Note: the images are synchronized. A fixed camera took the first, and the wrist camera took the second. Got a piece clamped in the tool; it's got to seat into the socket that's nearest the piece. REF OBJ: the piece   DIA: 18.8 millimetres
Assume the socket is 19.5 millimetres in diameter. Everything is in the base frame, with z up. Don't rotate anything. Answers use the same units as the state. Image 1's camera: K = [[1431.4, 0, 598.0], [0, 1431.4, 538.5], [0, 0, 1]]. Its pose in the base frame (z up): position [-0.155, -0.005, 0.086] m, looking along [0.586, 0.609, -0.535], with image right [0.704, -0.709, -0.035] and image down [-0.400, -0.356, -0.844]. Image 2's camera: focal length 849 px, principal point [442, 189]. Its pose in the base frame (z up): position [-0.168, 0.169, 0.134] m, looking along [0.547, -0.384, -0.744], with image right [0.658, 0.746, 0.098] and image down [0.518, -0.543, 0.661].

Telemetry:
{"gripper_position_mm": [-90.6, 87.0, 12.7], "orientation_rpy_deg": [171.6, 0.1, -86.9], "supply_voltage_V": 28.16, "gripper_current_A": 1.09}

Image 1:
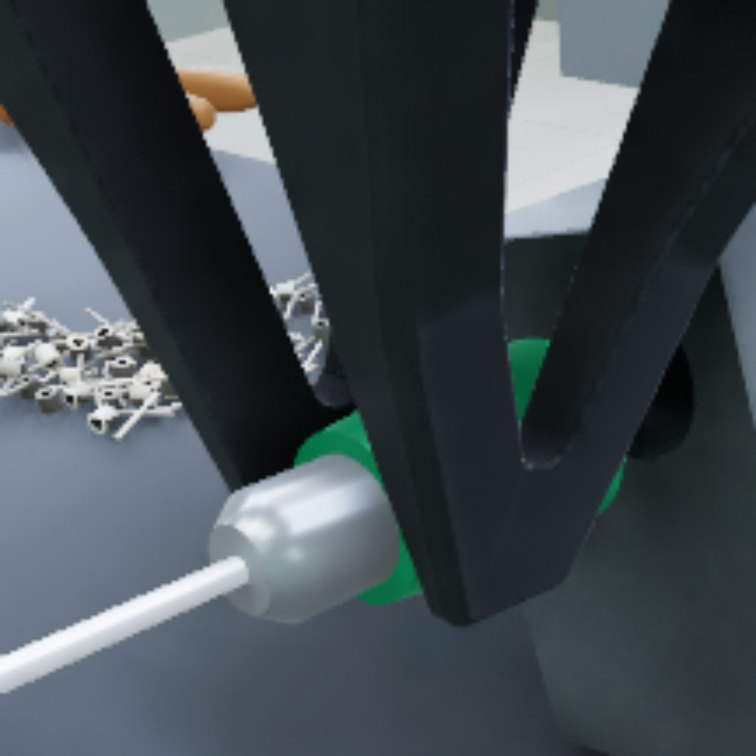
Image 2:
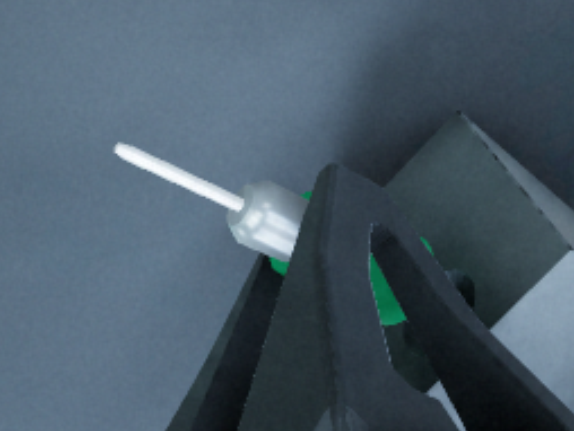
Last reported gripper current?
1.09 A
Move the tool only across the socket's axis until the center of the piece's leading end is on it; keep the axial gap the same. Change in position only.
[0.0, 0.2, 2.7]
